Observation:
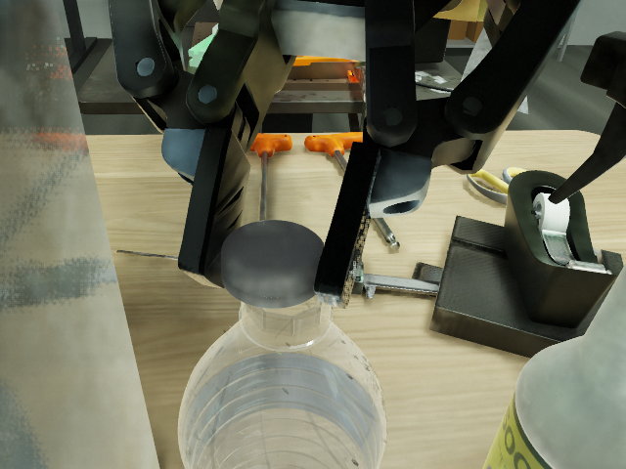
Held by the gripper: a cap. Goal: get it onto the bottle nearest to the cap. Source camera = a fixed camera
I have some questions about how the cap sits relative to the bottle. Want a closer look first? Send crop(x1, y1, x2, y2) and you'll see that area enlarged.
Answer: crop(170, 210, 350, 390)
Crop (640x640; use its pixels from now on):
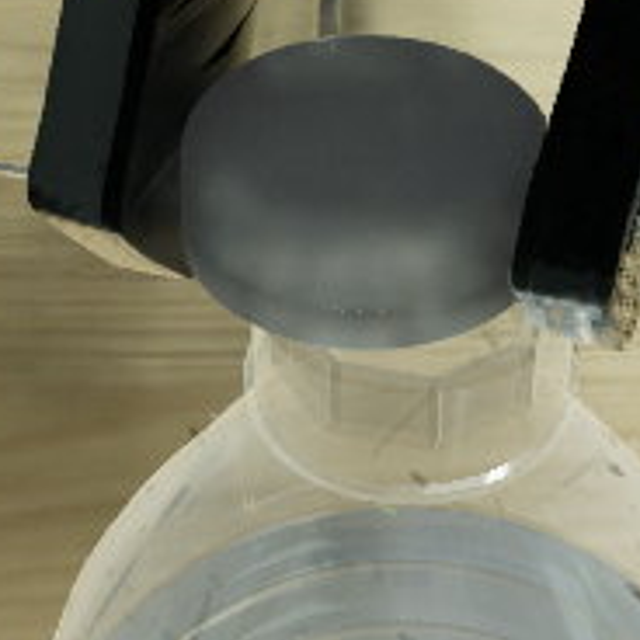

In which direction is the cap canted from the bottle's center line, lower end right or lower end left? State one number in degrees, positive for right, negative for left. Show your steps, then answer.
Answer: Lower end at (368, 232)
10 mm back along its center line: (370, 117)
If it were straight, that would be at (368, 120)
The difference has a component of 1.3 px right
At about 14.5 px/mm, that's 1.3 / 14.5 = 0.1 mm
Its upper end leans asin(0.1 / 10) = 1° that way, so its lower end points left
Final answer: -1

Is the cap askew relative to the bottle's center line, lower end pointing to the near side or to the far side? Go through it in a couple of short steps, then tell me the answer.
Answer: If it were straight, the cap would be seen about 50° from end-on
It's seen about 52° from end-on
Its upper end leans 52 - 50 = 2° to the far side, so its lower end points to the near side
Final answer: Near side

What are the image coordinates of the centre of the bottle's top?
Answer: (414, 290)

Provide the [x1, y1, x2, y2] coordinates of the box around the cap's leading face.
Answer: [183, 128, 550, 355]

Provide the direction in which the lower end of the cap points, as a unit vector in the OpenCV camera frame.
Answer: [-0.06, 0.84, 0.55]

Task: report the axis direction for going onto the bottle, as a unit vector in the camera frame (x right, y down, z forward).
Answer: [-0.05, 0.82, 0.57]

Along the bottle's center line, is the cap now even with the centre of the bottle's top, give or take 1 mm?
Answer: No

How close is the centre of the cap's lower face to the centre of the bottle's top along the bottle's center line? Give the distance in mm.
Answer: 5.4 mm

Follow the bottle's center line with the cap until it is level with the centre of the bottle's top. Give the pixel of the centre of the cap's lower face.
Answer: (367, 288)

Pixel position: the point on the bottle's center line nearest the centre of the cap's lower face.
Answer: (415, 233)
